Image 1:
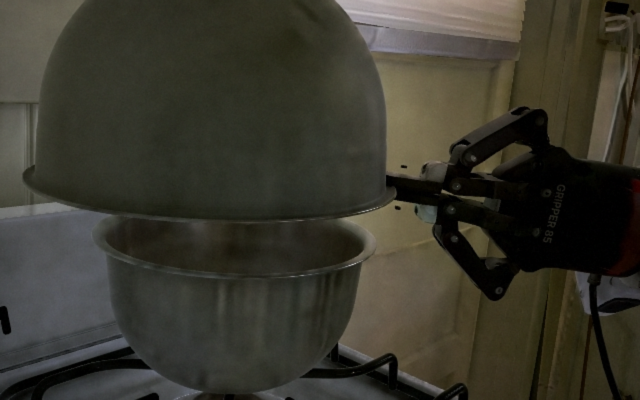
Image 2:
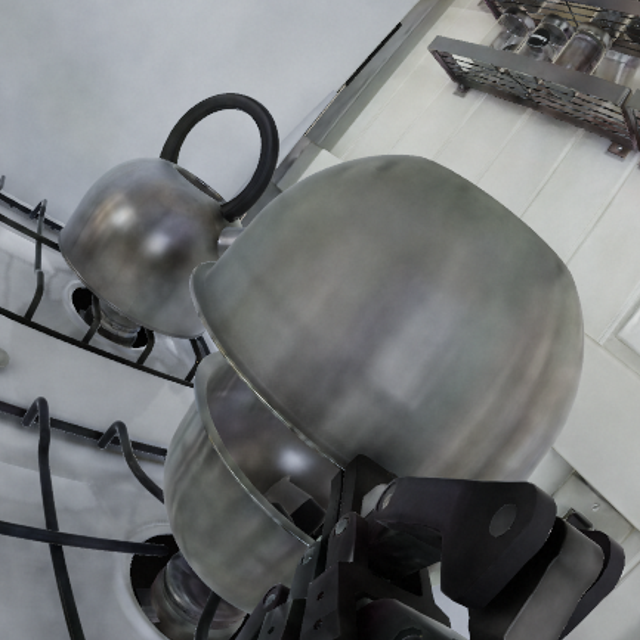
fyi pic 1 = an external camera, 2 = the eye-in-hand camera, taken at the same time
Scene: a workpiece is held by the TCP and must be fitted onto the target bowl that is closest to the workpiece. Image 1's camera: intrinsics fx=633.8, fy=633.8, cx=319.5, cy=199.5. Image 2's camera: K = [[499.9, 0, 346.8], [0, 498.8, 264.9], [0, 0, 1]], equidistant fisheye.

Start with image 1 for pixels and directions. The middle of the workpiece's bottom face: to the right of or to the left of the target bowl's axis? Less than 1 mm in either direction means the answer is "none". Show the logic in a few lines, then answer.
Bottom at (217, 178), target bowl at (238, 230)
Gap along the axis ≈ 35.8 mm
Pushed straight on, it lands at (215, 235)
Its miss has a component of 22.5 px to the left
Scale that way ≈ 1.61 px/mm
Offset = 22.5 / 1.61 = 14.0 mm
=> Left
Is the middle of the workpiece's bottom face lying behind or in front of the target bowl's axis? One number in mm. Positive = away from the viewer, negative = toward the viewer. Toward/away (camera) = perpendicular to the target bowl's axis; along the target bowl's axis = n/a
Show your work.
Image 1: bottom at (217, 178), target bowl at (238, 230)
Image 2: bottom at (359, 386), target bowl at (337, 456)
Let g be the gap along the axis, d the offset away from image 1's camera, and s the offset to the right in image 1
s ≈ -14.0 mm
In image 1 it looks 31.1 mm out along the axis: 0.97 g + 0.26 d = 31.1
In image 2 it looks -16.7 mm across the axis (right is positive): 0.96 d + 0.29 s = -16.7
Solving: g = 35.6 mm, d = -13.2 mm
=> -13.2
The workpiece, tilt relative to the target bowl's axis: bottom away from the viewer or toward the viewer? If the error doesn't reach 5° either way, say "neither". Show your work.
If it were straight, the workpiece would be seen about 79° from end-on
It's seen about 79° from end-on
Its top leans 79 - 79 = 0°
=> neither
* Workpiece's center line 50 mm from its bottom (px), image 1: (221, 94)
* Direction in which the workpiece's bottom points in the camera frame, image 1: [-0.07, 0.97, 0.22]
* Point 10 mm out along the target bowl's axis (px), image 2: (348, 443)
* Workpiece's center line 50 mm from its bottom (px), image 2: (417, 315)
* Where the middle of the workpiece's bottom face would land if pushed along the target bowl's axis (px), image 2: (319, 432)
